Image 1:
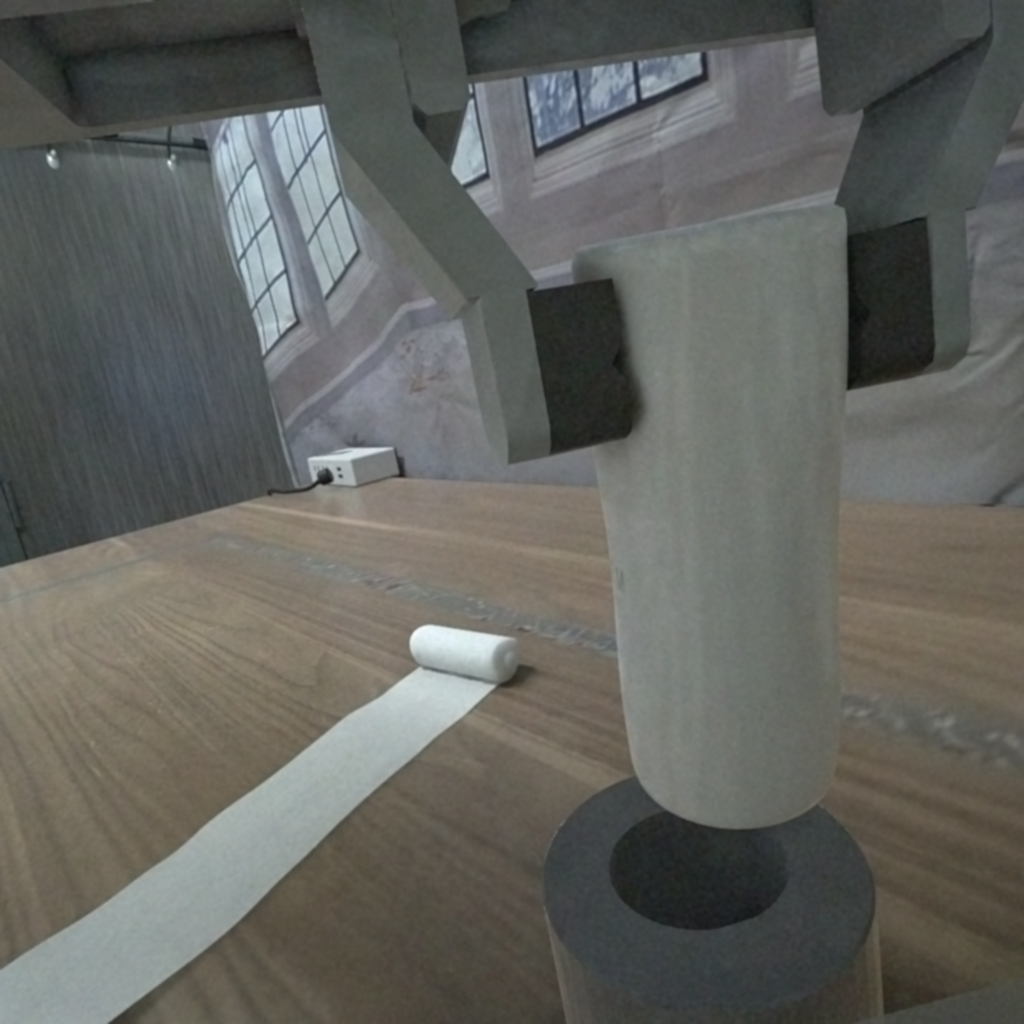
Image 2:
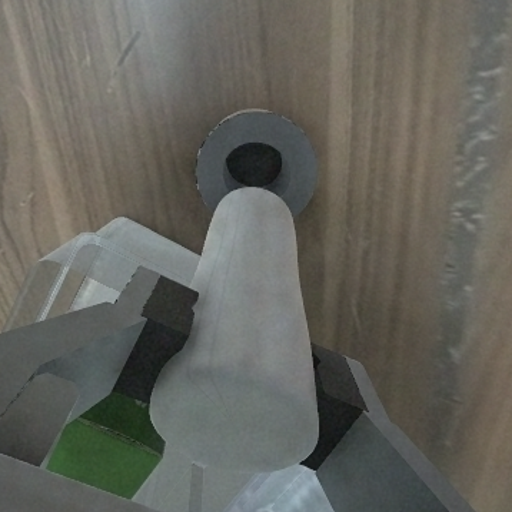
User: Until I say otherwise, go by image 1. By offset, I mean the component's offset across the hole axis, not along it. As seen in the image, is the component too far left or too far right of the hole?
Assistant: Too far right
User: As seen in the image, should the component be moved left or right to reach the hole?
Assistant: Left
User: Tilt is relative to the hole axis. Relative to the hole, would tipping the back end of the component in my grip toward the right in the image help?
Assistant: No
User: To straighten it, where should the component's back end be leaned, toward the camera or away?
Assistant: It should be leaned away from the camera.
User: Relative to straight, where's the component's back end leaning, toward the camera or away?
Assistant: It's leaning toward the camera.
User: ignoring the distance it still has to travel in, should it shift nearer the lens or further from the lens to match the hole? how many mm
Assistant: further from the lens, 9.7 mm
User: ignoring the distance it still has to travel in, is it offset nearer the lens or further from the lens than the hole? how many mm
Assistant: nearer the lens, 9.7 mm
